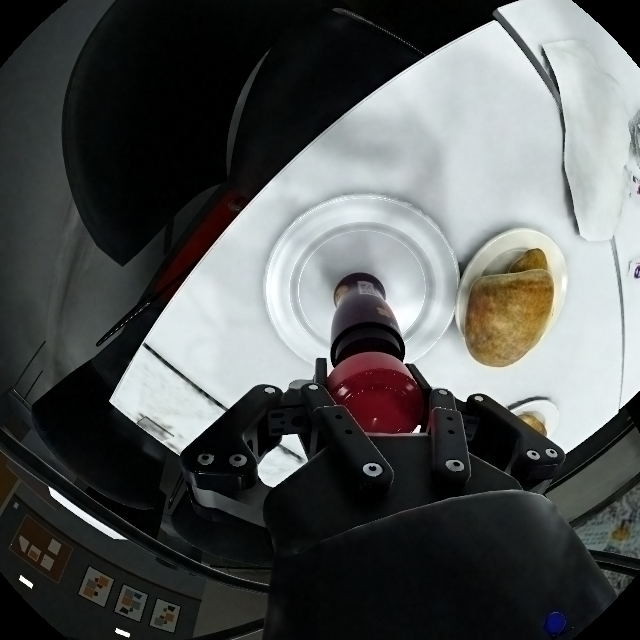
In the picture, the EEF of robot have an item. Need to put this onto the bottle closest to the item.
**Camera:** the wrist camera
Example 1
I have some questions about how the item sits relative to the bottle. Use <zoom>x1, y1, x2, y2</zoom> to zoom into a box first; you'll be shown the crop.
<zoom>290, 280, 450, 440</zoom>
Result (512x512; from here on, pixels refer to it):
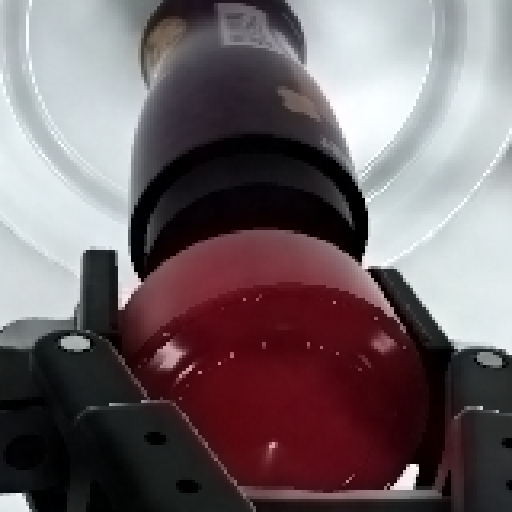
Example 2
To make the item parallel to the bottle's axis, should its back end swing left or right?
left
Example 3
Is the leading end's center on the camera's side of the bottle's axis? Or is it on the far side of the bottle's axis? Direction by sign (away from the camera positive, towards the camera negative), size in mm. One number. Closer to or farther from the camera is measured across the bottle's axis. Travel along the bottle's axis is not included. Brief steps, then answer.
Leading end at [252, 362], bottle at [254, 275]
Gap along the axis ≈ 23.7 mm
Pushed straight on, it lands at [243, 277]
Its miss has a component of 0.0 px away from the camera
Scale that way ≈ 4.06 px/mm
Offset = 0.0 / 4.06 = 0.0 mm
=> 0.0
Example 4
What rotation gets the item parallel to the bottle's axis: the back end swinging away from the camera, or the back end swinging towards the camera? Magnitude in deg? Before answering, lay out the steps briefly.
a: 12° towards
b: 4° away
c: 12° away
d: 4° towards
Leading end at [252, 362]
20 mm back along its center line: [270, 428]
If it were straight, that would be at [261, 449]
The difference has a component of 17.8 px towards the camera
At about 4.22 px/mm, that's 17.8 / 4.22 = 4.2 mm
Its back end leans asin(4.2 / 20) = 12° that way, so its leading end points away from the camera
=> c
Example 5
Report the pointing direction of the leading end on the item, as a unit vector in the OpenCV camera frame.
[0.02, -0.27, 0.96]
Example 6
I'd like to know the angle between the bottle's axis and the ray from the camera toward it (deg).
38°
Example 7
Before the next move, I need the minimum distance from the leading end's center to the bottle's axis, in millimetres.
2.1 mm
